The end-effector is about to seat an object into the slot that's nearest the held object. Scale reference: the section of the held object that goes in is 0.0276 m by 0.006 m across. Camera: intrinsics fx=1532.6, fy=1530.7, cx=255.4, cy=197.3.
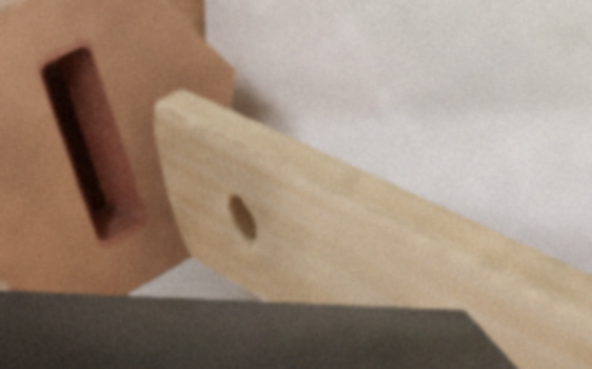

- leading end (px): (177, 169)
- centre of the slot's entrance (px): (94, 145)
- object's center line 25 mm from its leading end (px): (268, 217)
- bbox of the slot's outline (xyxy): [38, 43, 146, 244]
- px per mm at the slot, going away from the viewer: 5.4
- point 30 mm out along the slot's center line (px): (204, 172)
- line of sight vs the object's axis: 35°
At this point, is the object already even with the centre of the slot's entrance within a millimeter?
no
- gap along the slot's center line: 14 mm
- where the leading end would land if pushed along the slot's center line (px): (127, 157)
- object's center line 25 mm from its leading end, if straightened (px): (277, 194)
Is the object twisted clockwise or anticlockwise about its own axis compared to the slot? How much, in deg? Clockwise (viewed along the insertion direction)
1° clockwise
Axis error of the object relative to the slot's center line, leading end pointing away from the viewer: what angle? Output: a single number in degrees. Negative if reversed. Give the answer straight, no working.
1
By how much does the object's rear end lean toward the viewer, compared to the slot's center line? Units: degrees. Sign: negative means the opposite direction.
1
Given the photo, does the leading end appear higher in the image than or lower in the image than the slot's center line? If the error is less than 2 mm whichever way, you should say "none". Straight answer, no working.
none
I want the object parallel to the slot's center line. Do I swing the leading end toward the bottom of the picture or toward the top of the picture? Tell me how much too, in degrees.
8° down
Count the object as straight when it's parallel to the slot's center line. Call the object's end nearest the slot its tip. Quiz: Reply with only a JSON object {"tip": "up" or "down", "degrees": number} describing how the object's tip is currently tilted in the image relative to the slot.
{"tip": "up", "degrees": 8}
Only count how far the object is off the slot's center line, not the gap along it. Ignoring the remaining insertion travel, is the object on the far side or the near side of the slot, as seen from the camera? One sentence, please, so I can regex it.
It is on the far side.
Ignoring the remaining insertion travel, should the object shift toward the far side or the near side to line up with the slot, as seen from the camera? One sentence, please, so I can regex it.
It should shift toward the near side.
